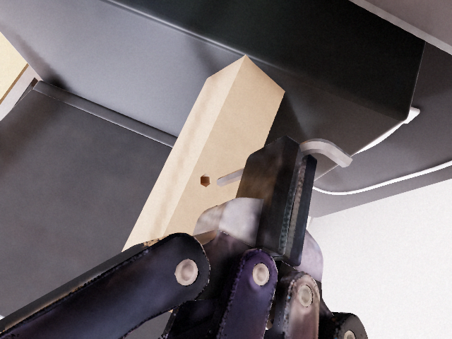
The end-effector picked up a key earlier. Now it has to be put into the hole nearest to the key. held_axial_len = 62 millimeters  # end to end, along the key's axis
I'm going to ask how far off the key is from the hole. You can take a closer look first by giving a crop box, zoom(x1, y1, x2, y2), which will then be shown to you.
zoom(140, 120, 270, 250)
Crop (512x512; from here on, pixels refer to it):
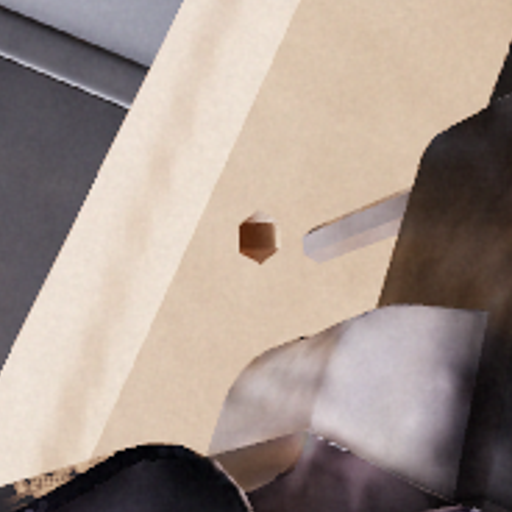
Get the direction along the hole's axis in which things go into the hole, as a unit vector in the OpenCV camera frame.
[-0.55, 0.04, 0.84]
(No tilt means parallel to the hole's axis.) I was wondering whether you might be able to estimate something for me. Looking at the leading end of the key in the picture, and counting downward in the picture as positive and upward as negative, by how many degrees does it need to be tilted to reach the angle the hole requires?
-11°
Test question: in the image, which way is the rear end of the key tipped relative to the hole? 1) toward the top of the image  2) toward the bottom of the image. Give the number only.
1
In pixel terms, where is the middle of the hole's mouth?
(259, 237)
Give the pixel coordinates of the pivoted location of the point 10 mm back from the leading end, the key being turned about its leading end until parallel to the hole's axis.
(364, 244)
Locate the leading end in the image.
(317, 245)
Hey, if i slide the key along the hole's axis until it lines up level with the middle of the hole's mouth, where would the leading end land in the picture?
(203, 246)
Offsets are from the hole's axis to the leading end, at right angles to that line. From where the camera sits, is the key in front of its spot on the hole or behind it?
in front
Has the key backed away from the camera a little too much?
No
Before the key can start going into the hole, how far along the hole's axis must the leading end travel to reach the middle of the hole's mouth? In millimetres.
30 mm
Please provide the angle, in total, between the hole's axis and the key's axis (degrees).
11
